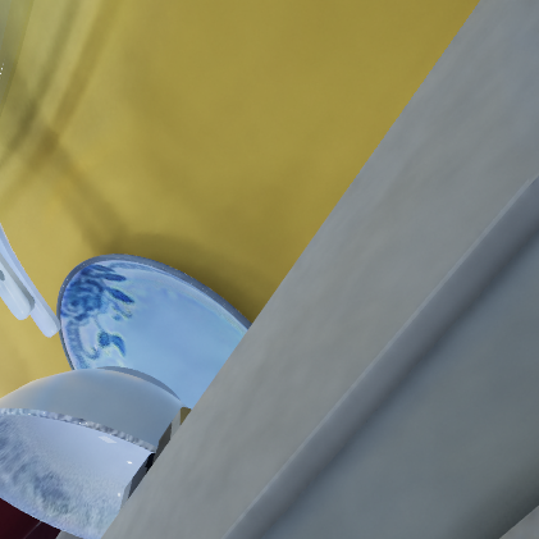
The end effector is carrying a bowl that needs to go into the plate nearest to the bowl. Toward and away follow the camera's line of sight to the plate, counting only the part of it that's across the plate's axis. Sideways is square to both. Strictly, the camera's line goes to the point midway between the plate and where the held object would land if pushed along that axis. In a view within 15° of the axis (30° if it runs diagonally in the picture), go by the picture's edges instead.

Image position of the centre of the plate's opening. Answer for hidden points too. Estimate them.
(165, 399)
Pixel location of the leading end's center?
(131, 403)
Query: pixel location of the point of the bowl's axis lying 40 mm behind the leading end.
(100, 482)
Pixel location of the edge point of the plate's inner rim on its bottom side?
(269, 503)
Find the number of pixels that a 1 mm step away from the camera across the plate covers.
0.9
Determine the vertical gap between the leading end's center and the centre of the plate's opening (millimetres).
31.2 mm
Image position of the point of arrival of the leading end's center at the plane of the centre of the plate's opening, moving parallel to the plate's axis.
(172, 363)
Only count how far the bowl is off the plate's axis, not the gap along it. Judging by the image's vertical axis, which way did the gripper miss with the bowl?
Up
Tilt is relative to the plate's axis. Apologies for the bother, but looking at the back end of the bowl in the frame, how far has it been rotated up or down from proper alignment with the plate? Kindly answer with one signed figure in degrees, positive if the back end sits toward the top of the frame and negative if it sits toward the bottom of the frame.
-21°
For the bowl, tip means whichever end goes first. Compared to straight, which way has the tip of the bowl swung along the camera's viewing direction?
Away from the camera
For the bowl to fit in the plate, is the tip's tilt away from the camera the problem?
Yes
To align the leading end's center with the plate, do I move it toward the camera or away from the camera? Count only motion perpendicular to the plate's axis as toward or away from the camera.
Away
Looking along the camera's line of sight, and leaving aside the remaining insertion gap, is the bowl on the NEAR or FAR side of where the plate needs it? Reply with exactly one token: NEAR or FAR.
NEAR
